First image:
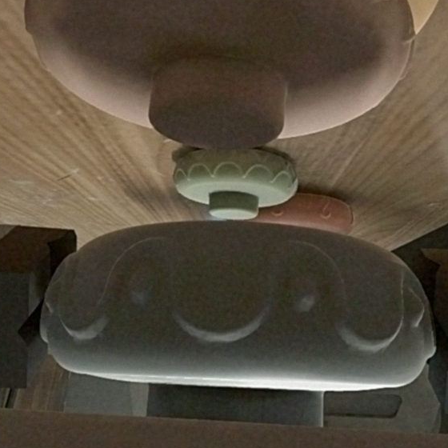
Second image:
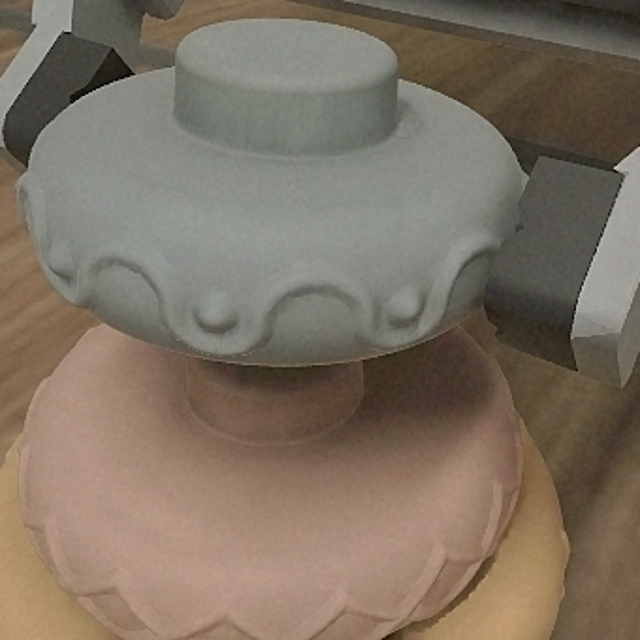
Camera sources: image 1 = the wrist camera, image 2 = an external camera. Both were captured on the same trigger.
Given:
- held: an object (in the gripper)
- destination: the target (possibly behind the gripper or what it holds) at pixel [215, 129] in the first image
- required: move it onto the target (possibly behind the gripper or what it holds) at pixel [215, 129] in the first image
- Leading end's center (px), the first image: [242, 259]
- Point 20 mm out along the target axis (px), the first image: [204, 244]
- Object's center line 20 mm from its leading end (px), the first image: [235, 402]
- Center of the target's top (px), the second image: [274, 335]
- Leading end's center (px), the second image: [280, 247]
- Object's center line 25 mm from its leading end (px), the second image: [288, 59]
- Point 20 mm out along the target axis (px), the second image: [272, 218]
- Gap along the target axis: 21 mm
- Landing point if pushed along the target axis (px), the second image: [282, 377]
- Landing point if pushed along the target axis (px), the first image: [249, 144]
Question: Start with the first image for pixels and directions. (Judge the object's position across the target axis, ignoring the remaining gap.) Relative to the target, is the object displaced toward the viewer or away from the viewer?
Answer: Away from the viewer
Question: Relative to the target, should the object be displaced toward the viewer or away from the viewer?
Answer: Toward the viewer
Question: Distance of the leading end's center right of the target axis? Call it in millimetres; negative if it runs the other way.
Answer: 7
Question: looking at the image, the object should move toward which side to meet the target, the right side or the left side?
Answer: the left side
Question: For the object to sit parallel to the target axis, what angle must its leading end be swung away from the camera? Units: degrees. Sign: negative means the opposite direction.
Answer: -5
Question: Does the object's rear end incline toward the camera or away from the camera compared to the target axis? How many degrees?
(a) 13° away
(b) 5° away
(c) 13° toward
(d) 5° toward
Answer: d
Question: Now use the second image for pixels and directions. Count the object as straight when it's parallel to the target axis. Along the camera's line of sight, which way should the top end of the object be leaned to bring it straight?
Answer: Toward the camera
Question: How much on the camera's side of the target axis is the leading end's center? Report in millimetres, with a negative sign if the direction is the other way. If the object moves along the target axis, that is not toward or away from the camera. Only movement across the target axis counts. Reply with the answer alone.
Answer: 10
